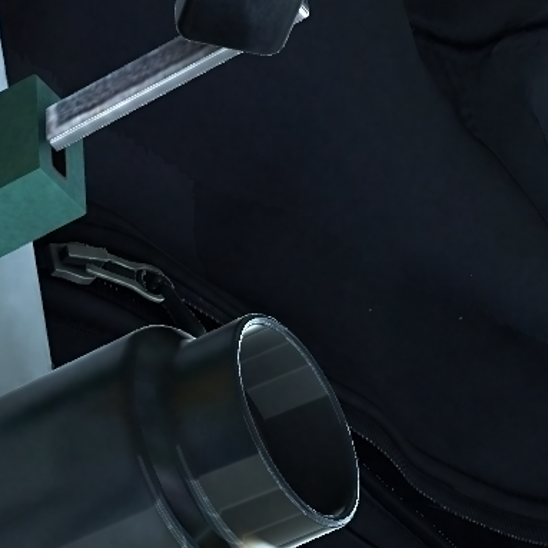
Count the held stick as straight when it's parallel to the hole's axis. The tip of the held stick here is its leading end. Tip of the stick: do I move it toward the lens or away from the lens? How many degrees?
Away from the lens, 3.2°
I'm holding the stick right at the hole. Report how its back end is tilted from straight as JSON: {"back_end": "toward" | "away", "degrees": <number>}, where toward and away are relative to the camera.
{"back_end": "away", "degrees": 3.2}
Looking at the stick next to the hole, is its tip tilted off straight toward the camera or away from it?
Its tip is tilted off toward the camera.
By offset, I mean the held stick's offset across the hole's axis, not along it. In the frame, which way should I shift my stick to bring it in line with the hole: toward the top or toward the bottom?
bottom
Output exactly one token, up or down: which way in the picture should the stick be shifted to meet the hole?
down
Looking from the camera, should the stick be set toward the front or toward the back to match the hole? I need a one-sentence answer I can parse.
It should be set toward the back.
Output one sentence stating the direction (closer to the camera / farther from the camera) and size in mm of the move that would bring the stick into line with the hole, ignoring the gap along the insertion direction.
Move it 1.9 mm farther from the camera.
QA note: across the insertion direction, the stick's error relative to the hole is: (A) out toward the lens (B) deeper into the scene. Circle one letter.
A
